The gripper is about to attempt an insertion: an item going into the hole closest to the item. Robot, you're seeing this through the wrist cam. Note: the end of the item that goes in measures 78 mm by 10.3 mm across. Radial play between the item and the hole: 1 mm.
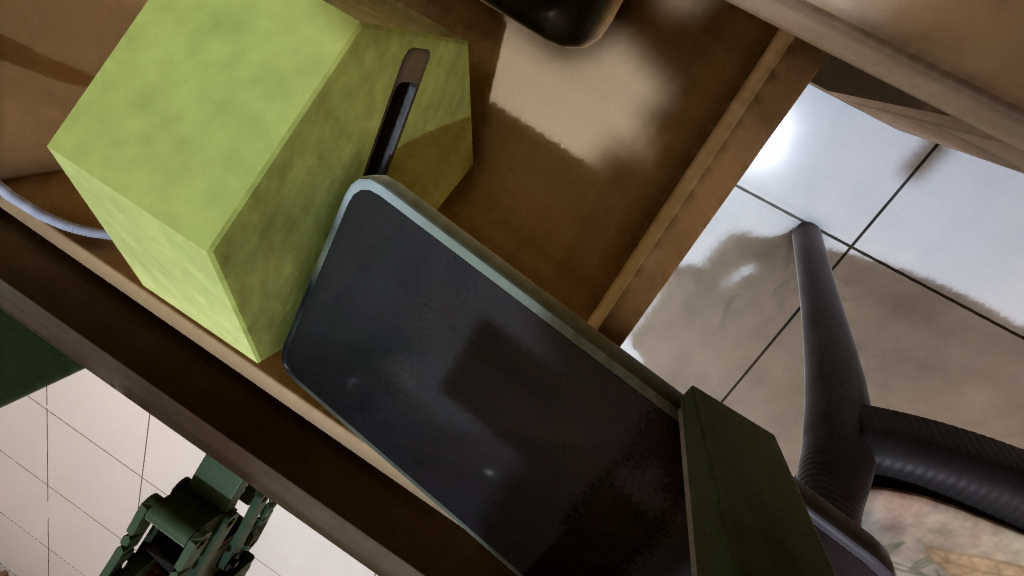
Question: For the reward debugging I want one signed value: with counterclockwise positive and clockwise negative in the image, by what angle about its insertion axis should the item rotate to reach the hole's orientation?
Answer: 2°
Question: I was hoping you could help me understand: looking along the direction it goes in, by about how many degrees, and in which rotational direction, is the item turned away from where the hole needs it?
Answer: 2° clockwise
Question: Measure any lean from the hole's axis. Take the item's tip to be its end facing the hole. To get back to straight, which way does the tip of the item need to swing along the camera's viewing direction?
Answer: Toward the camera
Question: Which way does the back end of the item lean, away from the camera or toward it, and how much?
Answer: Toward the camera, 3 degrees.
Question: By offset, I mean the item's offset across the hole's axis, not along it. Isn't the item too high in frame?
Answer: No
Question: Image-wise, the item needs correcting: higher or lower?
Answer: Higher
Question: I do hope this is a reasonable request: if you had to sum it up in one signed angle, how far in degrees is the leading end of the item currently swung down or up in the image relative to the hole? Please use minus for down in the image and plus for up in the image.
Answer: +5°
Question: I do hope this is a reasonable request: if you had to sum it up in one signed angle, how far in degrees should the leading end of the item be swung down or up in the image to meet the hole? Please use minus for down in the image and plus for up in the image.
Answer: -5°
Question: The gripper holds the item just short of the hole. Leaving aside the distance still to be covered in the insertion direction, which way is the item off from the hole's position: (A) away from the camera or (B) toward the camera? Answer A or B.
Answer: B
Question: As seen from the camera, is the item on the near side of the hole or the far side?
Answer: near
